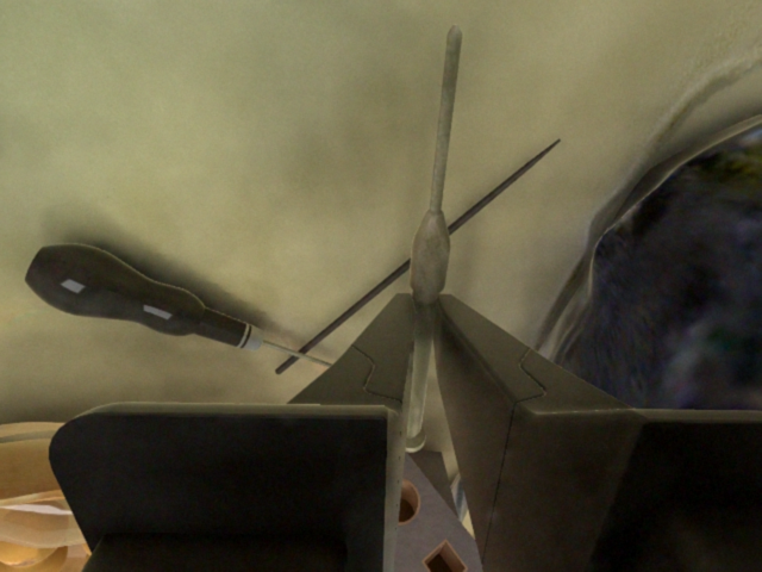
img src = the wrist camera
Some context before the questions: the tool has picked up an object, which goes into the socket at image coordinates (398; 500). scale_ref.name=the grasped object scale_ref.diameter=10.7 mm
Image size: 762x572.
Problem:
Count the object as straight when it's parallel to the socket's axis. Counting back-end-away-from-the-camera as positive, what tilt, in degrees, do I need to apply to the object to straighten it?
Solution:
-10 degrees
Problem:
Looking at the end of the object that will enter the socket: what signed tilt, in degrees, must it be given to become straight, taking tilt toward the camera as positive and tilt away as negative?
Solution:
-10°
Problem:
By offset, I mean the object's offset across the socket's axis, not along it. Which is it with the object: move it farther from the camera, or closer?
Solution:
Move it closer to the camera, 13 mm.
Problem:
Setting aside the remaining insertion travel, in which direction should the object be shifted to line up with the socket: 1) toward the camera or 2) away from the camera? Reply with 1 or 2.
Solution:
1
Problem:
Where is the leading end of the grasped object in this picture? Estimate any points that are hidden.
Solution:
[409, 440]
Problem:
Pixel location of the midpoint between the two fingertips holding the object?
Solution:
[418, 312]
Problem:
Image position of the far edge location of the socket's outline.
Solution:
[401, 480]
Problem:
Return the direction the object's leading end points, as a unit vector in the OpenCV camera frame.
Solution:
[-0.01, 0.76, 0.65]
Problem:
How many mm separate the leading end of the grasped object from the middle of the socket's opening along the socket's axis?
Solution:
Unclear from nearly end-on: about 13 to 32 mm. A look from the side would settle it.
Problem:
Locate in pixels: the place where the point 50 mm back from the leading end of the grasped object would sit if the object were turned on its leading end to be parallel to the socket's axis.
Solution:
[417, 368]
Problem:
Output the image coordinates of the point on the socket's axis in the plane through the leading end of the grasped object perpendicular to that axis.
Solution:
[400, 478]
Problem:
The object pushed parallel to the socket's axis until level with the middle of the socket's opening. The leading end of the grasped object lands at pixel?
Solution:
[406, 466]
